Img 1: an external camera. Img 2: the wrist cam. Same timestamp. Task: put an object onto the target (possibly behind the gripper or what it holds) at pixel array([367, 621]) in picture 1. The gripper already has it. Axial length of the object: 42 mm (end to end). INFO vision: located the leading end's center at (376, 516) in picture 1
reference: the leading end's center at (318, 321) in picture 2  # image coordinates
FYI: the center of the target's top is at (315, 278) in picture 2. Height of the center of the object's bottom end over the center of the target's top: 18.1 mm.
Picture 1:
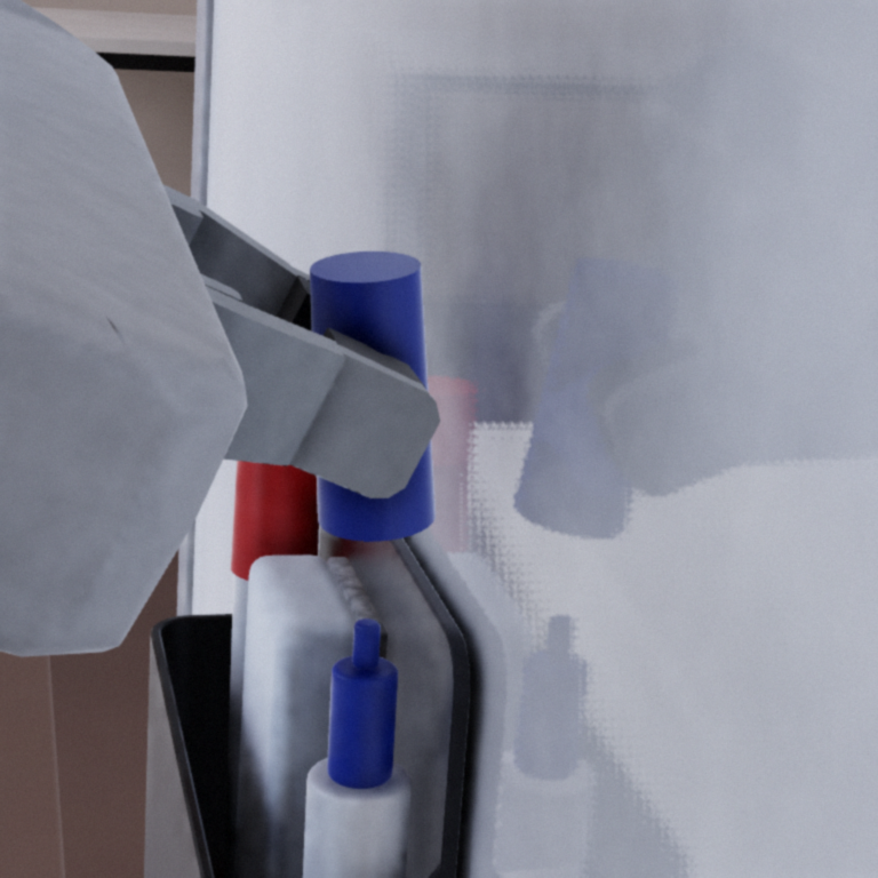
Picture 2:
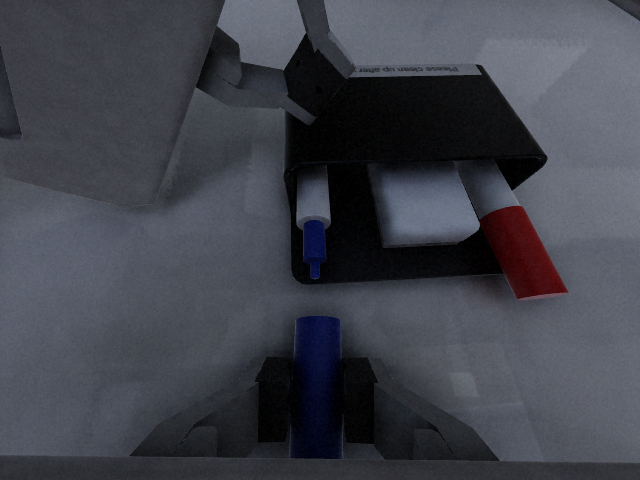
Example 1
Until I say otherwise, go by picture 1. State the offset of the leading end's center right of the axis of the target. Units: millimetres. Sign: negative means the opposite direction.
0
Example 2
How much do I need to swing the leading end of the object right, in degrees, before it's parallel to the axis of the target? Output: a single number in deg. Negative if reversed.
-5.8
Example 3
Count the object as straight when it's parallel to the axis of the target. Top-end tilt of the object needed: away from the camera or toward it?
The top end needs tilting 5.2° away from the camera.
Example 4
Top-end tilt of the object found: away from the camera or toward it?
The top end is tilted 5.2° toward the camera.
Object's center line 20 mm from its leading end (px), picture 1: (371, 400)
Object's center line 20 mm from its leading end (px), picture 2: (317, 378)
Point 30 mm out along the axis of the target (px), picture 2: (318, 353)
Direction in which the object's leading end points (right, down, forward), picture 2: [0.01, -0.85, 0.53]
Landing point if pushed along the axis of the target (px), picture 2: (316, 278)
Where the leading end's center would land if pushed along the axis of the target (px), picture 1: (370, 621)
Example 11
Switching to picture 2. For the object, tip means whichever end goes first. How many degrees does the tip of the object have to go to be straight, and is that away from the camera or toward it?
6.9°, toward the camera
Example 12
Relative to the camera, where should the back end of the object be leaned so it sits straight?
Away from the camera
